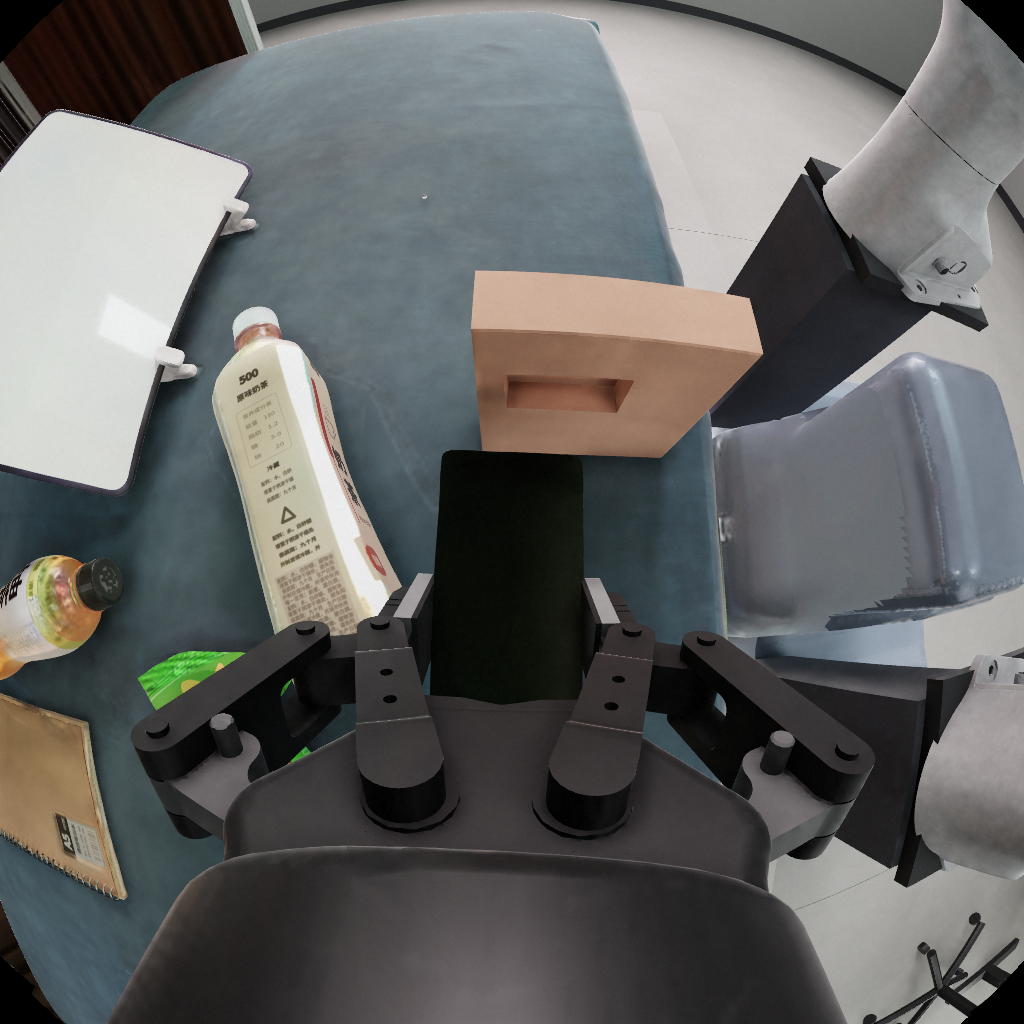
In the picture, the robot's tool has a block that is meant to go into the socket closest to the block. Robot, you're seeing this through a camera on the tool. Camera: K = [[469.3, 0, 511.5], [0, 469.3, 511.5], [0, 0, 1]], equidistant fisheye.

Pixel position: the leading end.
(510,465)
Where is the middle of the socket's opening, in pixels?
(564,394)
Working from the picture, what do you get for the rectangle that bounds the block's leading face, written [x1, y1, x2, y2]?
[445, 448, 579, 479]
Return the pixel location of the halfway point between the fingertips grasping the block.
(507,608)
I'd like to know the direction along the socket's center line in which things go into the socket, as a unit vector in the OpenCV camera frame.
[0.02, -0.98, 0.21]
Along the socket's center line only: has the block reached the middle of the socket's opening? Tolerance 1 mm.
No
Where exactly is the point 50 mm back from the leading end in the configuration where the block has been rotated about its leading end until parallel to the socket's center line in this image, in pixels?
(507,603)
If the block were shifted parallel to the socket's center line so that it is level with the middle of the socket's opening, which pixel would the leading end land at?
(511,385)
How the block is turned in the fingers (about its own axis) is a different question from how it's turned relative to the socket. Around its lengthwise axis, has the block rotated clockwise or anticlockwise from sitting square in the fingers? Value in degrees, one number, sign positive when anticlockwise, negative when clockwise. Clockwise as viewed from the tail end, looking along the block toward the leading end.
-4.7
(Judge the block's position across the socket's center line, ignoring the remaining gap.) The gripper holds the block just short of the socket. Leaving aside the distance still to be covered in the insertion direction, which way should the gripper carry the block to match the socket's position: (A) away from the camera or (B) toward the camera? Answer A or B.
A
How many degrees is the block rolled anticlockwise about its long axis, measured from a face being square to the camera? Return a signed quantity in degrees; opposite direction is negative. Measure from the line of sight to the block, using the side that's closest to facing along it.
-3.8
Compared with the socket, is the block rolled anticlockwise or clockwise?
Clockwise
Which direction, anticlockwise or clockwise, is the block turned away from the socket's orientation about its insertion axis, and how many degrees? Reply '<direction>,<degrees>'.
clockwise,2.9
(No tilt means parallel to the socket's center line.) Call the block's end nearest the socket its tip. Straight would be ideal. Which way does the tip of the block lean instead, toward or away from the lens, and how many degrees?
Away from the lens, 2.5°
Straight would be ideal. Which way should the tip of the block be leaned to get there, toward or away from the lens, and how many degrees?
Toward the lens, 2.5°
